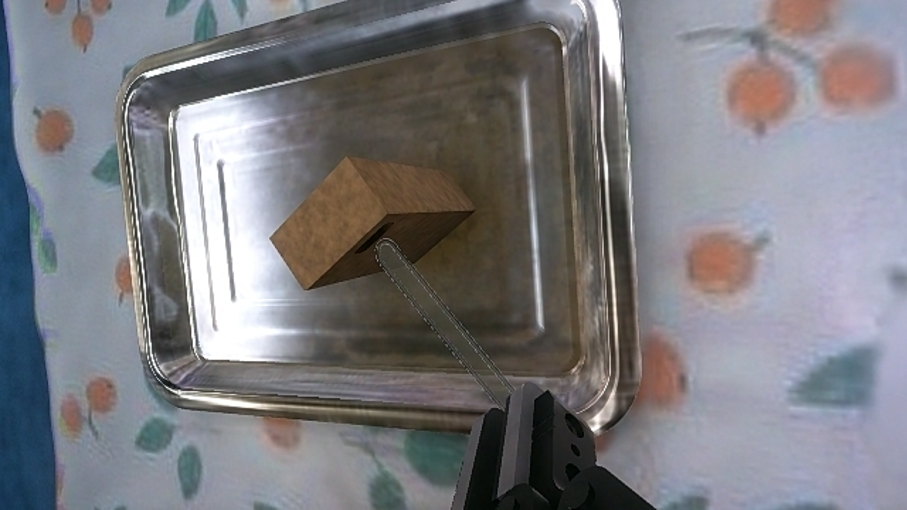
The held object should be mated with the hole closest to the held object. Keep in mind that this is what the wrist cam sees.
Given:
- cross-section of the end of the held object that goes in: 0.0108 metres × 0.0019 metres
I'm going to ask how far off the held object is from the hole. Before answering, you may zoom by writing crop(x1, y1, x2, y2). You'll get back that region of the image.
crop(330, 200, 480, 350)
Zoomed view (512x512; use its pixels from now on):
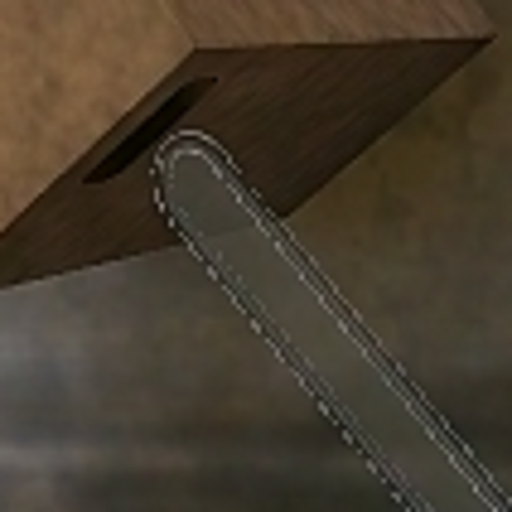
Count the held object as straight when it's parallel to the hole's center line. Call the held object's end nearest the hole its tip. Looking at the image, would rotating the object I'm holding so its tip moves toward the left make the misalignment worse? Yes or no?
Yes
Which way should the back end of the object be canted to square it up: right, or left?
It should be canted left.
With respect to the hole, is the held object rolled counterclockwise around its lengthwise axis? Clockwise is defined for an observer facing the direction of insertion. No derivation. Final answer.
Yes
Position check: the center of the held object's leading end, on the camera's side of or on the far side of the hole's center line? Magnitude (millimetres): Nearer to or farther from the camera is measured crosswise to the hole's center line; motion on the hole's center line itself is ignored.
Camera's side, 0.1 mm
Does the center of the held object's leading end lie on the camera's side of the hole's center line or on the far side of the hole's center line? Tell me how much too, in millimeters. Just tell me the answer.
Camera's side, 0.1 mm
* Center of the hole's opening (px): [150, 131]
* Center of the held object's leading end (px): [162, 146]
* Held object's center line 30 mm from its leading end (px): [383, 407]
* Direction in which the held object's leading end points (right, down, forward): [-0.65, -0.75, 0.13]
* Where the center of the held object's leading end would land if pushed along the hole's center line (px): [151, 130]
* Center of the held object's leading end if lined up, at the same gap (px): [161, 147]
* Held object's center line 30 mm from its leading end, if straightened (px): [359, 425]
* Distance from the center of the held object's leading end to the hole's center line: 0.2 mm
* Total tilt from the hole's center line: 5 degrees
